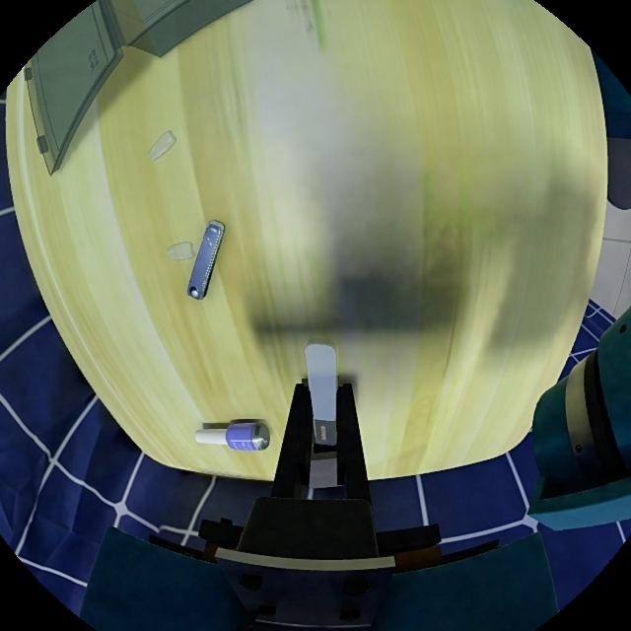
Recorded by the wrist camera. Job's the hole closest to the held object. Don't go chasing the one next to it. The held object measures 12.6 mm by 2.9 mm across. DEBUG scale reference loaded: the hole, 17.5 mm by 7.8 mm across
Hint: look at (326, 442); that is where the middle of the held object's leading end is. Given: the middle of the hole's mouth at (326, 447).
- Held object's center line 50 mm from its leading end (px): (323, 399)
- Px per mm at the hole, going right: 1.6
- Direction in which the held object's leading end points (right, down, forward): [0.05, 0.79, 0.61]
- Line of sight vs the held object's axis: 25°
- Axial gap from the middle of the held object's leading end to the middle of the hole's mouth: 5 mm
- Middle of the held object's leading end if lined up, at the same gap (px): (326, 443)
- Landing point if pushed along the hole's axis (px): (326, 446)
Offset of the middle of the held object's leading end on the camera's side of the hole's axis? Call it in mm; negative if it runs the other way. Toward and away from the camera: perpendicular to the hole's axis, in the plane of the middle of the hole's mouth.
0
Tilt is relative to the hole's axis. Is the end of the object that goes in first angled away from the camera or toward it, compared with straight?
away
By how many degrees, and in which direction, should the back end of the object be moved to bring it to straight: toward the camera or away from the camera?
8°, away from the camera
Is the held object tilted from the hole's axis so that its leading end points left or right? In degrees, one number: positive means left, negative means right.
1
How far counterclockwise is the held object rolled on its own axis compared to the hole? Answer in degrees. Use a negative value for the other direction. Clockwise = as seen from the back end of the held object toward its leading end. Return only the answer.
-12
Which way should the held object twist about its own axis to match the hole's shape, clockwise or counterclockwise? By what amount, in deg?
Counterclockwise, 12°
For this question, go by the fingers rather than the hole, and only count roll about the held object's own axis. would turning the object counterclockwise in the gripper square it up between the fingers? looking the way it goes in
yes
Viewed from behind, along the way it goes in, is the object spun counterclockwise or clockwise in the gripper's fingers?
clockwise
